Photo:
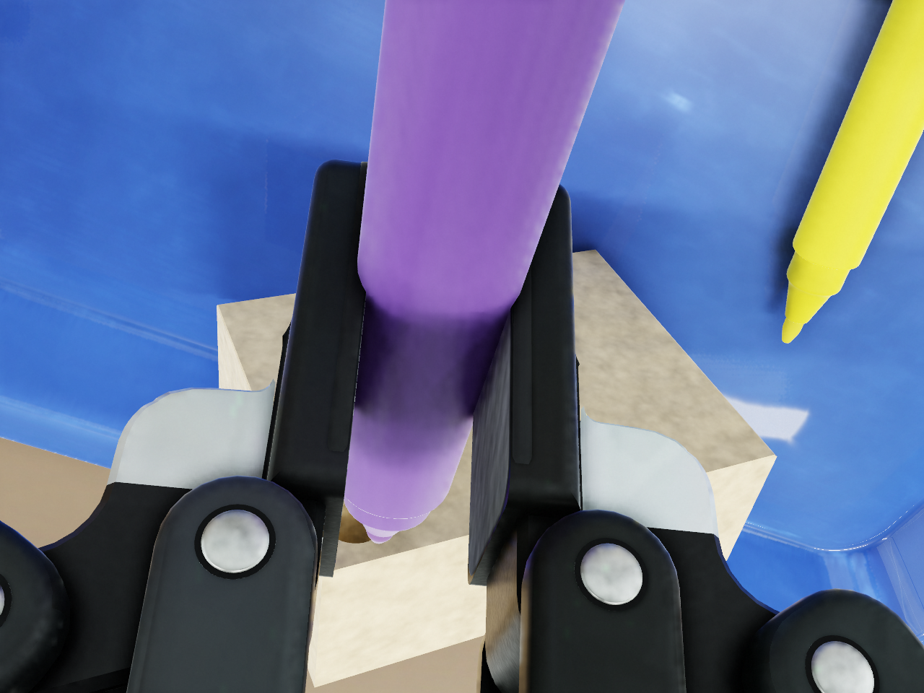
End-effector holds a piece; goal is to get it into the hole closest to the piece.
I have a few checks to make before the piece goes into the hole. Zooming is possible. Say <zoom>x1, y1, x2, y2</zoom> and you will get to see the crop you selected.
<zoom>190, 343, 540, 693</zoom>
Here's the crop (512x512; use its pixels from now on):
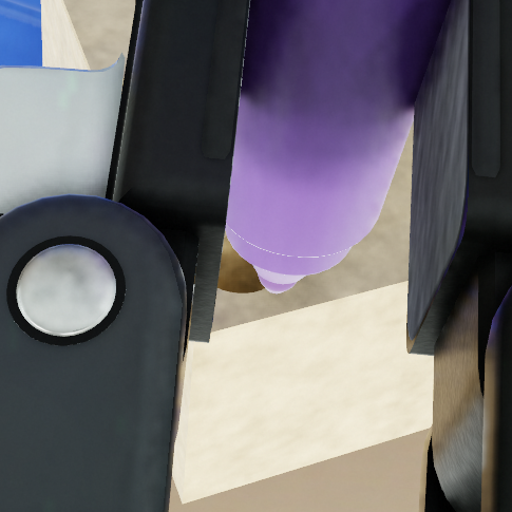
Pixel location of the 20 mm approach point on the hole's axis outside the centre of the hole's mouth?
(252, 139)
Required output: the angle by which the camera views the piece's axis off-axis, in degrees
20.8°
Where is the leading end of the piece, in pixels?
(275, 286)
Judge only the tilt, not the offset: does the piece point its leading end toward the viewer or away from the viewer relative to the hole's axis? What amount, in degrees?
away, 18.6°
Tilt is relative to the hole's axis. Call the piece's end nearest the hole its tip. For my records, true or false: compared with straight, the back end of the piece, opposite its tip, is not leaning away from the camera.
True
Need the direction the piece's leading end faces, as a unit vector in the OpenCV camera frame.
[-0.15, 0.52, 0.84]
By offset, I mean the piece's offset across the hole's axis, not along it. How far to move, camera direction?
6.5 mm away from the camera.
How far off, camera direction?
6.5 mm too close to the camera.
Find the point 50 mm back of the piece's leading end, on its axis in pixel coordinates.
(326, 62)
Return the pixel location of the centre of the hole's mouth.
(239, 264)
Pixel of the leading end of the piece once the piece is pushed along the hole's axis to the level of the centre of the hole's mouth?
(271, 313)
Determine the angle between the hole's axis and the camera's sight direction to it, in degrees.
39.9°
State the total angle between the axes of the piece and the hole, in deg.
18.7°
